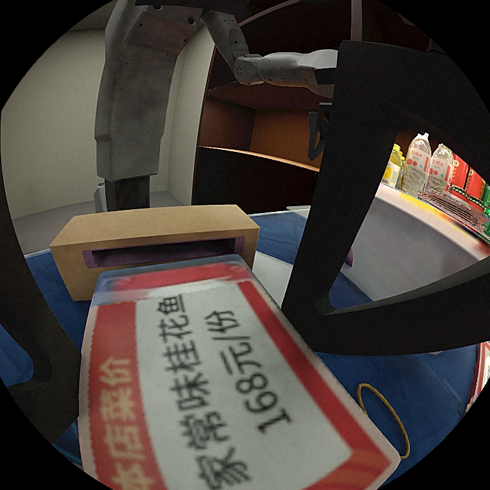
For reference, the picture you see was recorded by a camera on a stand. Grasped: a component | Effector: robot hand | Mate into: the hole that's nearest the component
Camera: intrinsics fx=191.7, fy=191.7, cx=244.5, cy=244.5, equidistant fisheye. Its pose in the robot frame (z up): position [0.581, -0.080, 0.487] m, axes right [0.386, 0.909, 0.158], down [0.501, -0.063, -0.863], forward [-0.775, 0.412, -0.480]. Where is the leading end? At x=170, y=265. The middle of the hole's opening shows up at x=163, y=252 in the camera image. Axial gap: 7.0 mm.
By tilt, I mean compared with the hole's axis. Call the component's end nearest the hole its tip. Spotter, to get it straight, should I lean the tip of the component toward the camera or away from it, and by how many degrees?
Toward the camera, 3°
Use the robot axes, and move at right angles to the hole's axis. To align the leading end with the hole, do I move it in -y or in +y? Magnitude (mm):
-y, 2.1 mm
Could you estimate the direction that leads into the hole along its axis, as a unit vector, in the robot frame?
[-1.00, 0.00, 0.00]
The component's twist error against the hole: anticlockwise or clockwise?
The twist error is anticlockwise.
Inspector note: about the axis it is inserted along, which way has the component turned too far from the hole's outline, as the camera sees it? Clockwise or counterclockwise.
counterclockwise
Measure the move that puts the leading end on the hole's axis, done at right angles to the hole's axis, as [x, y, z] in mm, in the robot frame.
[0.0, -2.1, 2.1]
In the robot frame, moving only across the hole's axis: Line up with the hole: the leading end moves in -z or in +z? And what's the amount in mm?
+z, 2.1 mm
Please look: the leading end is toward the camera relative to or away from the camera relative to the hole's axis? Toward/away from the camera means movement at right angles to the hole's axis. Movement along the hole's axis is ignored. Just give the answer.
Away
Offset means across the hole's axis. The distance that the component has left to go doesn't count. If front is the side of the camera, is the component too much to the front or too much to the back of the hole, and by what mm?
Too much to the back, 2.1 mm.
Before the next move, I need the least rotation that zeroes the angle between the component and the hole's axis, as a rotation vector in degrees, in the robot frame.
[0, 3, 0]
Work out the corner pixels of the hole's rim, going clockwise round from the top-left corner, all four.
x=91, y=251, x=235, y=237, x=233, y=252, x=96, y=266
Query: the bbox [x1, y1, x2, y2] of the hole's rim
[91, 237, 235, 266]
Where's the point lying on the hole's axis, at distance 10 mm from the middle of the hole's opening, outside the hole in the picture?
x=164, y=266
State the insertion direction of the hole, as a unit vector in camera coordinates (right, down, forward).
[-0.39, -0.50, 0.77]
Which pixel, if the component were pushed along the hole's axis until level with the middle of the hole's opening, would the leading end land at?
x=168, y=256
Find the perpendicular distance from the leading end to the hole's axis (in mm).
3.0 mm
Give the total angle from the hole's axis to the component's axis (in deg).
3°
